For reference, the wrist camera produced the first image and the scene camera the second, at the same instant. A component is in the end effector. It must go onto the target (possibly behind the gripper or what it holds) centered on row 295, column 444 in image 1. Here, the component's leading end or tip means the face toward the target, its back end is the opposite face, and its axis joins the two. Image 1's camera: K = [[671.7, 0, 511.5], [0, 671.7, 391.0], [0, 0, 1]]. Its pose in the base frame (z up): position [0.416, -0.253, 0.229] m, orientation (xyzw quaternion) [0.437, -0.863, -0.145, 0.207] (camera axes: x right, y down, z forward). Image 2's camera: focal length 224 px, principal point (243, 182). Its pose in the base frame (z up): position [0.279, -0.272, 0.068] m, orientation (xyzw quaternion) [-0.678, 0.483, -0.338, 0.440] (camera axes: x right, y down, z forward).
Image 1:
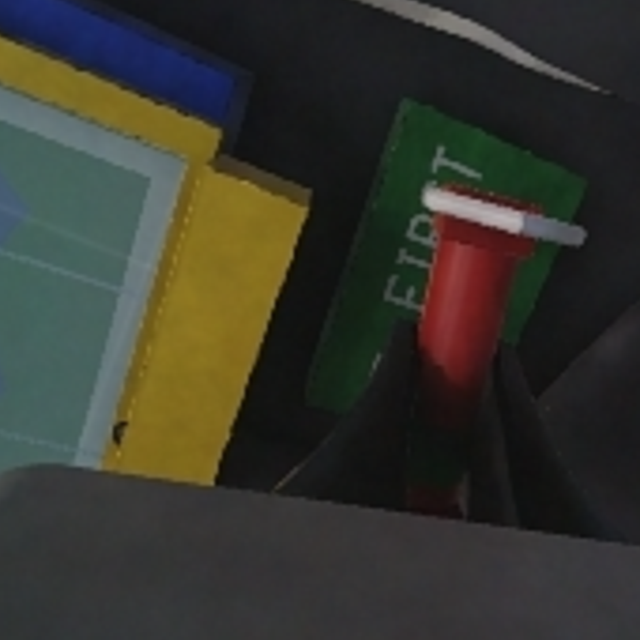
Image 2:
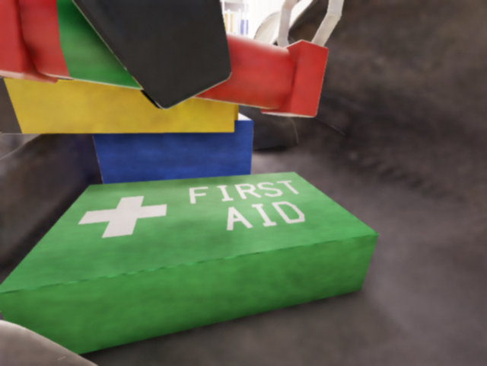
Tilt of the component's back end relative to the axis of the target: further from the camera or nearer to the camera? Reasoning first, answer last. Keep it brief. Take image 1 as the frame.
If it were straight, the component would be seen about 25° from end-on
It's seen about 16° from end-on
Its back end leans 25 - 16 = 9° nearer to the camera, so its leading end points further from the camera
Answer: nearer
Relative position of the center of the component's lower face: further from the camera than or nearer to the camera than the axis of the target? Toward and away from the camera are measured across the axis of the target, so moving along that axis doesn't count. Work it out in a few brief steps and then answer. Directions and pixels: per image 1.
Image 1: leading end at (445, 362), target at (444, 295)
Image 2: leading end at (180, 100), target at (211, 205)
Let g be the gap along the axis, d the offset away from image 1's camera, and s the offset to the right in image 1
s ≈ -7.2 mm
In image 1 it looks 16.3 mm out along the axis: 0.33 g + 0.94 d + 0.05 s = 16.3
In image 2 it looks 32.8 mm out along the axis: 0.88 g - 0.36 d - 0.31 s = 32.8
Solving: g = 36.7 mm, d = 4.8 mm
Answer: further
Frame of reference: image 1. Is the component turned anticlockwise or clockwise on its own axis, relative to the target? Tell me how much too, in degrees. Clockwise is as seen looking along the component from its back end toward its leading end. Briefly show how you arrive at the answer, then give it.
Across its leading end, its midline runs from (404, 354) to (484, 370)
Matched to the target, that would run from (405, 349) to (482, 375)
So it's rolled about 8° anticlockwise
Answer: 8° anticlockwise
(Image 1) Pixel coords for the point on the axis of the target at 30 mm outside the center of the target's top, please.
(459, 328)
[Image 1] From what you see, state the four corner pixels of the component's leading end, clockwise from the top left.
(441, 181), (526, 203), (447, 517), (371, 506)
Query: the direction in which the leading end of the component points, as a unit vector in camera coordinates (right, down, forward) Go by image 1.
[-0.18, -0.30, 0.94]
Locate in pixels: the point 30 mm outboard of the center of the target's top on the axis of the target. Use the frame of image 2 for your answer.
(209, 122)
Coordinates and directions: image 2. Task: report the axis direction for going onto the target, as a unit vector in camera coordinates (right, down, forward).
[-0.03, 0.92, 0.38]
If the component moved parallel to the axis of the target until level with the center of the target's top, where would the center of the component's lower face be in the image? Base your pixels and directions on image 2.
(188, 204)
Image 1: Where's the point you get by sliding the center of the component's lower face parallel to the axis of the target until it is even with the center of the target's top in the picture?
(428, 316)
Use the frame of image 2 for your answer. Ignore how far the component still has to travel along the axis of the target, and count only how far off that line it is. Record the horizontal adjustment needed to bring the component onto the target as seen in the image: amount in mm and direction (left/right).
8.4 mm right
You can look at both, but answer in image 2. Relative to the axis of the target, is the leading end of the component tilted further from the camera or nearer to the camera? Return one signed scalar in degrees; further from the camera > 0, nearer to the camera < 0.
-6
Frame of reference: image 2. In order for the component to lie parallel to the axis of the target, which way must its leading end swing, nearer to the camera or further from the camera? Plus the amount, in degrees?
6° further
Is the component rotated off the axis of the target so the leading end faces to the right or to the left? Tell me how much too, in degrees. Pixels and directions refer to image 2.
6° left
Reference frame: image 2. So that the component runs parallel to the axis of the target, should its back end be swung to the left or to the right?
left
